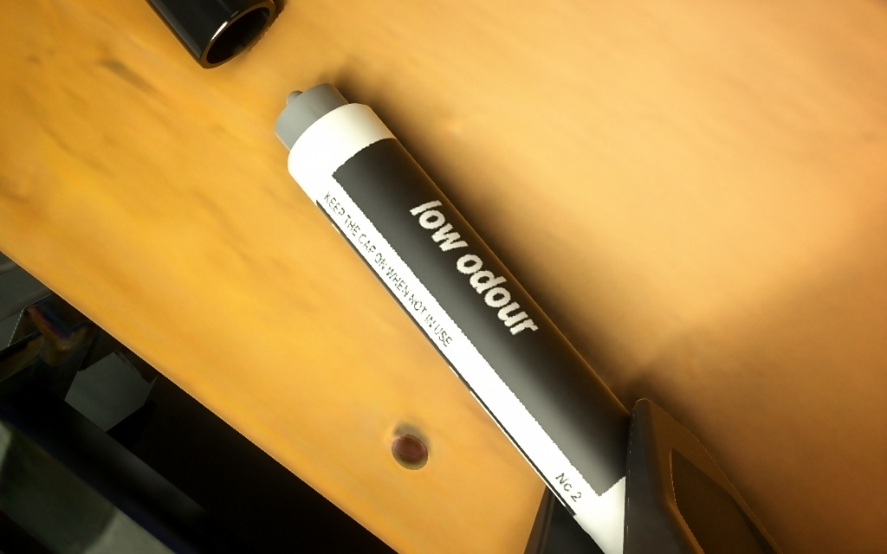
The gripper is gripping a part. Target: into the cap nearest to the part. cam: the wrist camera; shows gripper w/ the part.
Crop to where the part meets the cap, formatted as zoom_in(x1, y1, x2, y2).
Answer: zoom_in(60, 0, 480, 420)
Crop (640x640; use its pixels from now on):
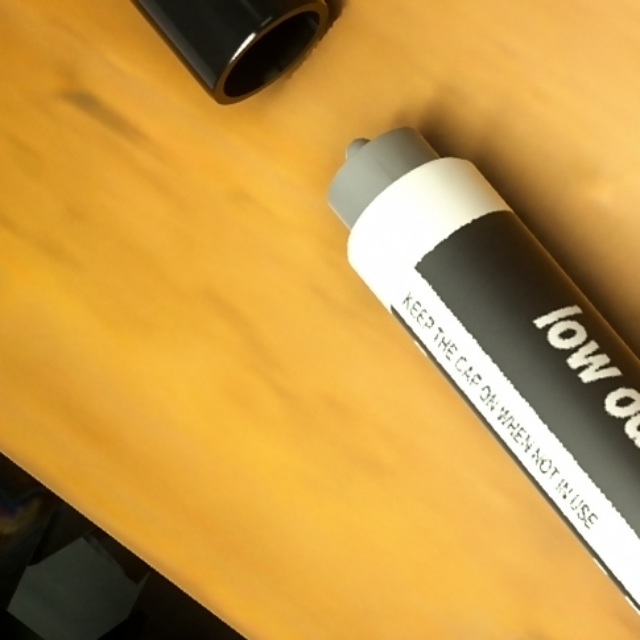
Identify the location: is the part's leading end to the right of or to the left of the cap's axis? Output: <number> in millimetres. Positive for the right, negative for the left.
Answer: 0.2
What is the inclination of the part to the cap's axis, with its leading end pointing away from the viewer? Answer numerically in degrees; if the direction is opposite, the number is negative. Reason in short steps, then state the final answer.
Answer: If it were straight, the part would be seen about 77° from end-on
It's seen about 64° from end-on
Its rear end leans 77 - 64 = 13° toward the viewer, so its leading end points away from the viewer
=> 13
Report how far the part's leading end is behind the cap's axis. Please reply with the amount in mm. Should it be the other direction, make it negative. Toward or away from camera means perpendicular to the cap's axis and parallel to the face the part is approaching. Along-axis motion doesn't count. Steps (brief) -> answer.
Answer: Leading end at (352, 142), cap at (272, 54)
Gap along the axis ≈ 13.3 mm
Pushed straight in, it lands at (276, 56)
Its miss has a component of 4.6 px away from the viewer
Scale that way ≈ 2.73 px/mm
Offset = 4.6 / 2.73 = 1.7 mm
=> 1.7
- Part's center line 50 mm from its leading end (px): (624, 468)
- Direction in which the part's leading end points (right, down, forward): [-0.63, -0.75, 0.21]
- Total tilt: 12 degrees
